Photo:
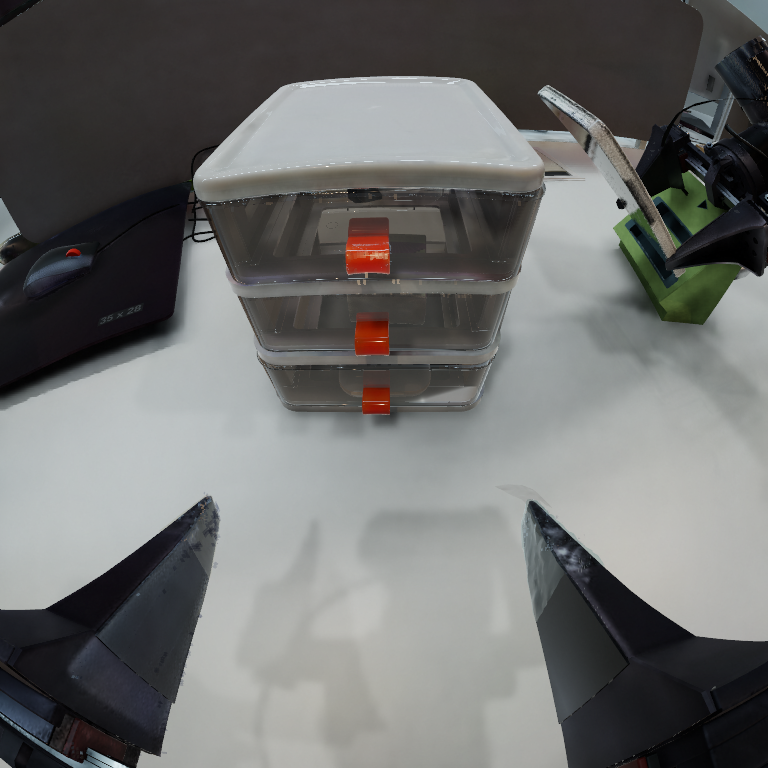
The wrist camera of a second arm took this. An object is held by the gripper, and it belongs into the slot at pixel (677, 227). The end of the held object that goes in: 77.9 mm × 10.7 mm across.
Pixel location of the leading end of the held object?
(659, 246)
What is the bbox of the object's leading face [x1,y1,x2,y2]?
[635, 218, 685, 278]
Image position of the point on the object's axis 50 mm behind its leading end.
(640, 212)
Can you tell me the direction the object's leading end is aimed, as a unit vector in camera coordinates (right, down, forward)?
[0.79, 0.27, 0.55]
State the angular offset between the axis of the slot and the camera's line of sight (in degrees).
43°
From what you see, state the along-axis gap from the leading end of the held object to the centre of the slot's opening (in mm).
21.8 mm
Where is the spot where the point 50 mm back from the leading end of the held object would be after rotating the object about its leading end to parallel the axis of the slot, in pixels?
(631, 212)
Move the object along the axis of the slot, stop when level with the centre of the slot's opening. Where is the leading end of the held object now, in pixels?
(669, 259)
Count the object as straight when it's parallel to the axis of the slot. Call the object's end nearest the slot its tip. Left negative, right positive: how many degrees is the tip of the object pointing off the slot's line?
-7°
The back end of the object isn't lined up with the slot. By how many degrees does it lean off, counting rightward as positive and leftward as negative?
+7°
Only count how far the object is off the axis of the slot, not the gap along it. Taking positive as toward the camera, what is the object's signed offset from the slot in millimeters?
+25.6 mm
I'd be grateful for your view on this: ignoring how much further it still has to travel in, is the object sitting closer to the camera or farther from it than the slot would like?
closer
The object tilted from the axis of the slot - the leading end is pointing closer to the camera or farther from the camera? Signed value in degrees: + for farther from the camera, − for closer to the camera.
6
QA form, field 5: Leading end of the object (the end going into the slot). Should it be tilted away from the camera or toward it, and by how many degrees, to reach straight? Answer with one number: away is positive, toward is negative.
-6°
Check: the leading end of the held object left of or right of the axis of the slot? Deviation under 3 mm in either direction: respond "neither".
left
